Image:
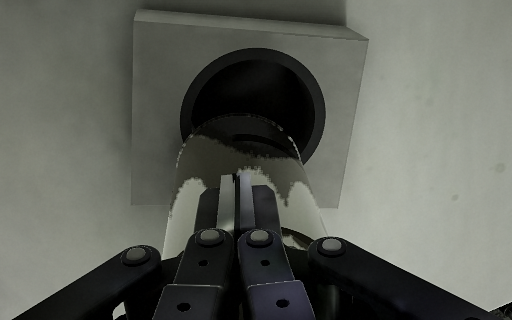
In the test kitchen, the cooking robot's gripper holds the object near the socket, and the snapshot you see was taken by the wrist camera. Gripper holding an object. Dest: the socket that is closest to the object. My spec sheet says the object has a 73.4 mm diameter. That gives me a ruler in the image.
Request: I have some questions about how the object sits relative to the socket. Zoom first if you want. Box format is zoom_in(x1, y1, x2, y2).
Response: zoom_in(100, 10, 380, 290)
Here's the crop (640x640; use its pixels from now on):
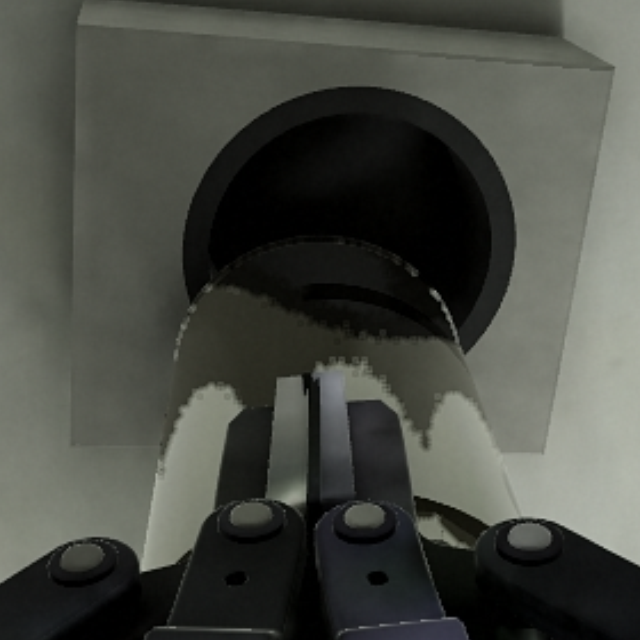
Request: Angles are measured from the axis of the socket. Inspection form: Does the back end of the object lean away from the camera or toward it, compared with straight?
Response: The back end leans 2° toward the camera.
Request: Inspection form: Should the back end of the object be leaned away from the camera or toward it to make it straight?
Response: The back end should be leaned 2° away from the camera.
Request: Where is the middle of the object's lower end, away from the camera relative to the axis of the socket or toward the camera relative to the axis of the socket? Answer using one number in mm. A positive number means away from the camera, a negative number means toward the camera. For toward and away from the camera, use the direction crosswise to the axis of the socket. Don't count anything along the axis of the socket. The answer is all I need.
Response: 19.3
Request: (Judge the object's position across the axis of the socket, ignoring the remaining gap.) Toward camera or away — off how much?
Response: 19.3 mm away from the camera.
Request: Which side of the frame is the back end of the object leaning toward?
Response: Left
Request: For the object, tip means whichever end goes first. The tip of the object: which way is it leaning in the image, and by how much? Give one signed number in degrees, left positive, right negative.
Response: -5°
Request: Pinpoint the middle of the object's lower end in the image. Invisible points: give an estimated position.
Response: (318, 371)
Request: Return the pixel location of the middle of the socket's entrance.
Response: (352, 254)
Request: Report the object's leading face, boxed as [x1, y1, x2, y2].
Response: [174, 235, 460, 496]
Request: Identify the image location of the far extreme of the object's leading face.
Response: (363, 488)
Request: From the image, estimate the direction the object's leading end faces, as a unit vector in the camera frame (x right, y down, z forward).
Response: [-0.07, -0.39, 0.92]
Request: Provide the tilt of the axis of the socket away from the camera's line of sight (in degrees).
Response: 21°
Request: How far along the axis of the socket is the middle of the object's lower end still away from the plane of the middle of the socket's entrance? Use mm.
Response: 19.1 mm
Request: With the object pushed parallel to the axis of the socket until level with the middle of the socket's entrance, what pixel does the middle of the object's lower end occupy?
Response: (309, 342)
